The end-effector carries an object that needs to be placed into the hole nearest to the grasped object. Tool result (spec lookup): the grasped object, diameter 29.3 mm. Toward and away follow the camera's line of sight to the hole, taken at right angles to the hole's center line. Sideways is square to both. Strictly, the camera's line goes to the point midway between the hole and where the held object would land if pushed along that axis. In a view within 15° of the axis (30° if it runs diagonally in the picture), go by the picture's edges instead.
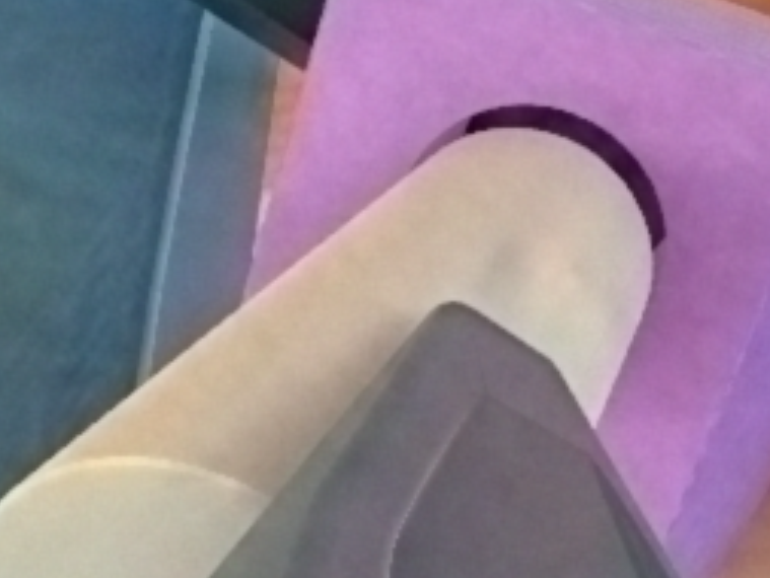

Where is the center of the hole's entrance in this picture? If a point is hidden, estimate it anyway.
(529, 239)
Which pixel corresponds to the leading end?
(519, 258)
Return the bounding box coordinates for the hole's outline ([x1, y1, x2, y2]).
[396, 105, 665, 366]
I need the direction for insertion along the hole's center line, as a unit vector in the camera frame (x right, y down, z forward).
[0.14, -0.20, 0.97]
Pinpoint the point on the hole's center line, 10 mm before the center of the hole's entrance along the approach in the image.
(512, 266)
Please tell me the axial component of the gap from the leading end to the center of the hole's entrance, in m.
0.002
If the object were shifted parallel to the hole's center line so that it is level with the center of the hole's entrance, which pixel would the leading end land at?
(523, 252)
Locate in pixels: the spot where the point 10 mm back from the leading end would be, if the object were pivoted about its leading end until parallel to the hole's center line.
(502, 286)
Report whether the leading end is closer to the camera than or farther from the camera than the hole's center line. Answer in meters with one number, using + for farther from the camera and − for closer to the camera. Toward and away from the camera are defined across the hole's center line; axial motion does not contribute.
0.002
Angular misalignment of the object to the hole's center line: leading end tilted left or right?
Right
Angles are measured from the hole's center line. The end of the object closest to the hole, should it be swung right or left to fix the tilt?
It should be swung left.
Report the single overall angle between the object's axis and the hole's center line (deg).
2
